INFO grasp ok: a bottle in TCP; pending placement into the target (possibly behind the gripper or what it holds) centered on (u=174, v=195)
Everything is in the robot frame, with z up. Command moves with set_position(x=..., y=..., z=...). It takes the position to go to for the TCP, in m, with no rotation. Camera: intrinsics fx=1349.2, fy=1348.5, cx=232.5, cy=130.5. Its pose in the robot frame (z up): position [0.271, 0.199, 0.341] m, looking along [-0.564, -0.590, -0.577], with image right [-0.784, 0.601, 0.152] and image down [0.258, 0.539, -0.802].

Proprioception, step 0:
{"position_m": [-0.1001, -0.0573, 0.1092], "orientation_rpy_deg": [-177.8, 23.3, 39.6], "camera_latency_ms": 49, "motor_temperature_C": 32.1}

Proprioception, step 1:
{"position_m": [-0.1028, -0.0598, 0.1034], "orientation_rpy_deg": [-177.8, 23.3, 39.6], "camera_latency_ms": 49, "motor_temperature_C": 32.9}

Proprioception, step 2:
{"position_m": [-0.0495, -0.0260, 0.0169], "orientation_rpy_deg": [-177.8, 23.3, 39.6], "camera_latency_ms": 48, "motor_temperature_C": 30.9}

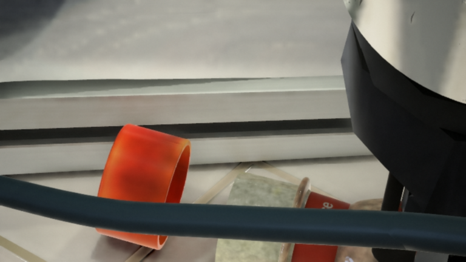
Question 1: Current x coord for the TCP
-0.0495
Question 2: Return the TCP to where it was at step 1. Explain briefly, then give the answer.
Now at [-0.0495, -0.0260, 0.0169]
Move by [-0.0533, -0.0338, 0.0865]
x: -0.0495 - 0.0533 = -0.1028
y: -0.0260 - 0.0338 = -0.0598
z: 0.0169 + 0.0865 = 0.1034
So: set_position(x=-0.1028, y=-0.0598, z=0.1034)
